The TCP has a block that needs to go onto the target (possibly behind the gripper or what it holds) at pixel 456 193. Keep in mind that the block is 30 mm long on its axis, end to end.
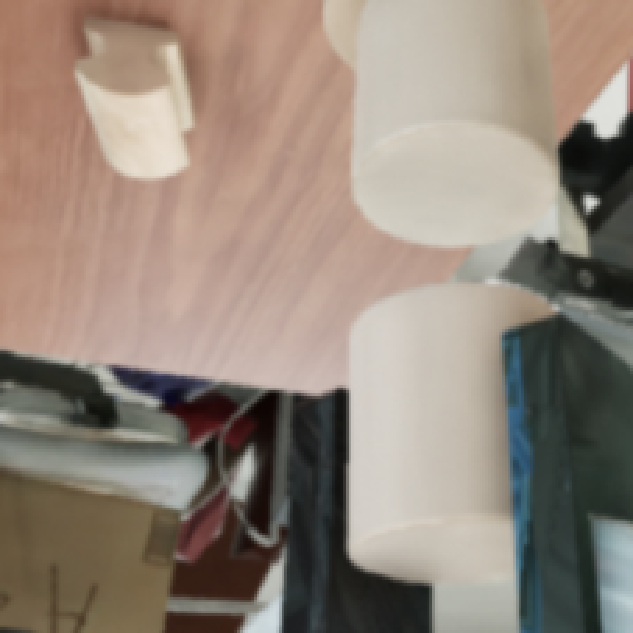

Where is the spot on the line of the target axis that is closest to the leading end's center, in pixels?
[459, 309]

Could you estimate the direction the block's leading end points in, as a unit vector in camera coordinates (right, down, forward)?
[-0.03, -0.87, 0.49]

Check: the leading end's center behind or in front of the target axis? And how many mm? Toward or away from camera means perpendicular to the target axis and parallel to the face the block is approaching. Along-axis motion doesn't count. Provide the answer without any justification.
behind, 7.0 mm

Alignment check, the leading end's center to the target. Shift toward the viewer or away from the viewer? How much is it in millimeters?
toward, 7.0 mm

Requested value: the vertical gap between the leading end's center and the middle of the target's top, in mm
18.0 mm

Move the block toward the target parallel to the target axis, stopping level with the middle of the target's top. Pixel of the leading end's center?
[454, 222]

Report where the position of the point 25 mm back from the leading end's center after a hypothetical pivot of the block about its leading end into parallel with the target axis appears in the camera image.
[461, 518]

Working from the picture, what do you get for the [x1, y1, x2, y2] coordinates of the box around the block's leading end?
[349, 279, 564, 380]
